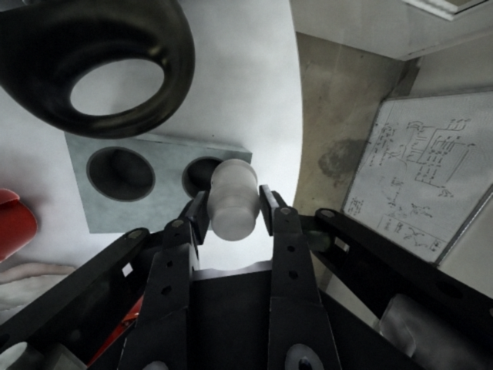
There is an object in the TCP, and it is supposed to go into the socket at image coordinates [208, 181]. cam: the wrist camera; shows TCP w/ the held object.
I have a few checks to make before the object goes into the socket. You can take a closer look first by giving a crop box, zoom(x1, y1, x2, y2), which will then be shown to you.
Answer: zoom(140, 80, 310, 250)
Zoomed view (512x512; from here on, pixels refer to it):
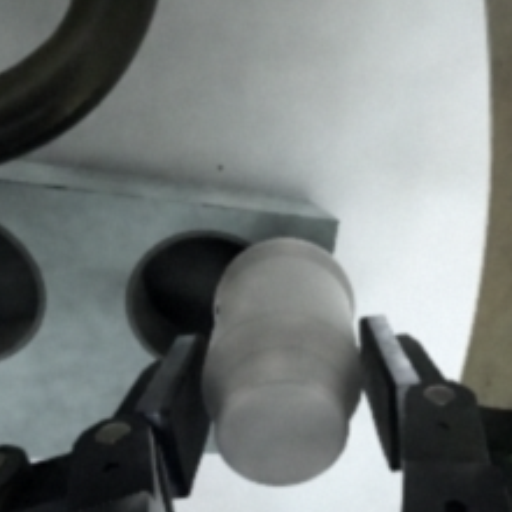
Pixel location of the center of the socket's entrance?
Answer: (207, 305)
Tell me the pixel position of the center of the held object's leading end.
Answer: (285, 304)
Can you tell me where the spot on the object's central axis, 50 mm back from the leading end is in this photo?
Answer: (286, 382)
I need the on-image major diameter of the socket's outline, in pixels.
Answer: 144 px
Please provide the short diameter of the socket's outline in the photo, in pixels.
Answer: 132 px
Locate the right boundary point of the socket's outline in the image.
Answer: (275, 289)
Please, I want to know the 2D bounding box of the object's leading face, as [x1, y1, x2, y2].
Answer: [216, 236, 352, 364]
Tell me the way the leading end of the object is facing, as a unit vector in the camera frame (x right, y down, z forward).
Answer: [-0.08, -0.39, 0.92]
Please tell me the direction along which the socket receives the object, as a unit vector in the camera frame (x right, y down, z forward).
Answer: [-0.24, -0.38, 0.90]
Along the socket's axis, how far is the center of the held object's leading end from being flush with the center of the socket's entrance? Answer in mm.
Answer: 5 mm
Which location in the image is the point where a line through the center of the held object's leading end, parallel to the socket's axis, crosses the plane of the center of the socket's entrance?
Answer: (282, 299)
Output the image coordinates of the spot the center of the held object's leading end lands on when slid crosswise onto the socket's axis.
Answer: (207, 311)
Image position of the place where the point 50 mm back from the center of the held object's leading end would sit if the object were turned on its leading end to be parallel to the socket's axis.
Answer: (320, 379)
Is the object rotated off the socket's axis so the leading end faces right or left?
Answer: right
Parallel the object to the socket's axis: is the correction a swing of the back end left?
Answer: no
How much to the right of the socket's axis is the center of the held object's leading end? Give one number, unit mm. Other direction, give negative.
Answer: +25
